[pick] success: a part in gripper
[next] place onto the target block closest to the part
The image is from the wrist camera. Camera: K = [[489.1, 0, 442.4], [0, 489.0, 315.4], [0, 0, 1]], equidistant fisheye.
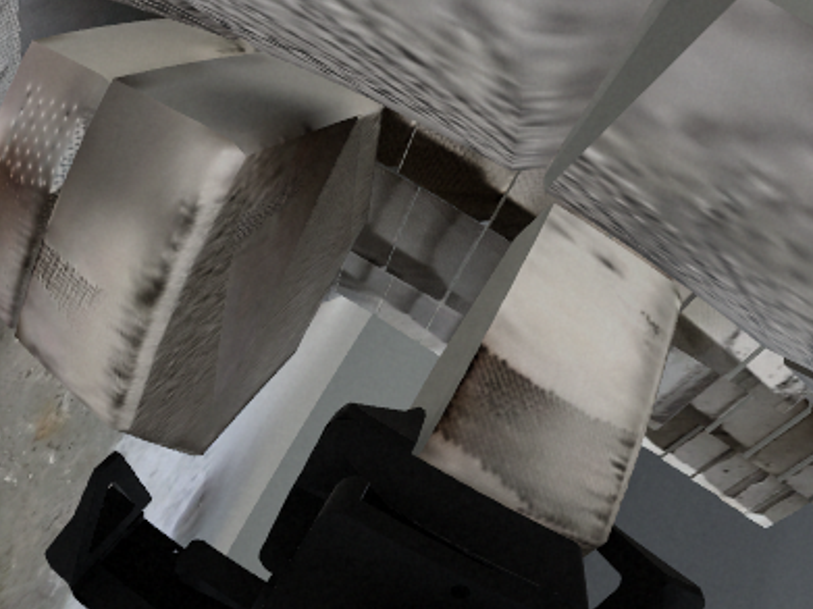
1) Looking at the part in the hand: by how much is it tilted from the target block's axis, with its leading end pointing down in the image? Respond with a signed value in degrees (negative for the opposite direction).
-0.7

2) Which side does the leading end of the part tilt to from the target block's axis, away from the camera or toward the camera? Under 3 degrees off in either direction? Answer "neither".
neither

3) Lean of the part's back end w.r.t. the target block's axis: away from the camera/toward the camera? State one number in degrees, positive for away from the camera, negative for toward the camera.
0.8

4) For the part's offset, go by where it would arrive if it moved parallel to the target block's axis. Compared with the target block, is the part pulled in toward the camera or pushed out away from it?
Pushed out
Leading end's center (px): (433, 382)
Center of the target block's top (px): (278, 292)
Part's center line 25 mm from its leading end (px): (473, 406)
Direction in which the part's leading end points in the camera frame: [-0.86, -0.52, 0.00]
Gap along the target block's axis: 92.3 mm
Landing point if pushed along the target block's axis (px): (286, 294)
